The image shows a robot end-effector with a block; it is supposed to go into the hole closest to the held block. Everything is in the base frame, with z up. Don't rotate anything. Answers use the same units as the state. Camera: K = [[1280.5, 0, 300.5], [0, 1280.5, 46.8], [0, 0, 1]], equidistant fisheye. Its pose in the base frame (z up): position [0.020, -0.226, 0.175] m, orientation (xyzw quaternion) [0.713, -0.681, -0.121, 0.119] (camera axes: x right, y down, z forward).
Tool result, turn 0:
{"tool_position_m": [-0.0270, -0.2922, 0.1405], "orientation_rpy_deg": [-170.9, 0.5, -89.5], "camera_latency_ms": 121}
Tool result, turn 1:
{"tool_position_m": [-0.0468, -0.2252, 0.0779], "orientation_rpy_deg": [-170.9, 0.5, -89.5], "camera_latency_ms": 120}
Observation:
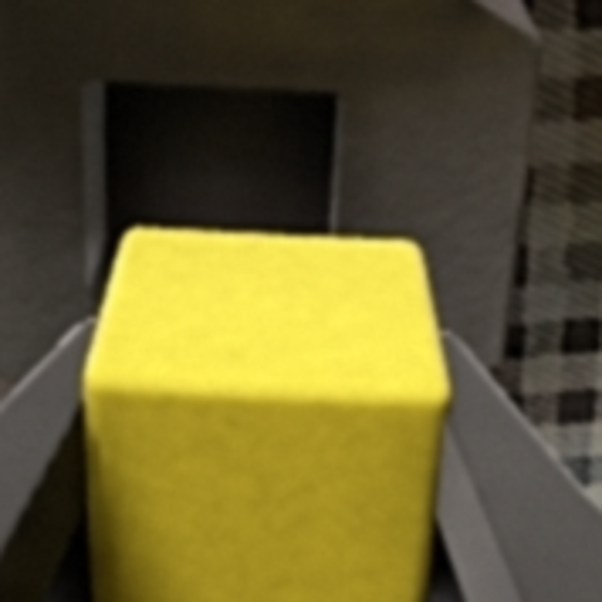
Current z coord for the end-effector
0.0779
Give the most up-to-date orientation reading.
[-170.9, 0.5, -89.5]
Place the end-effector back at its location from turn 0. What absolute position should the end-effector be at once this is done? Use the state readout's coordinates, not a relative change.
[-0.0270, -0.2922, 0.1405]
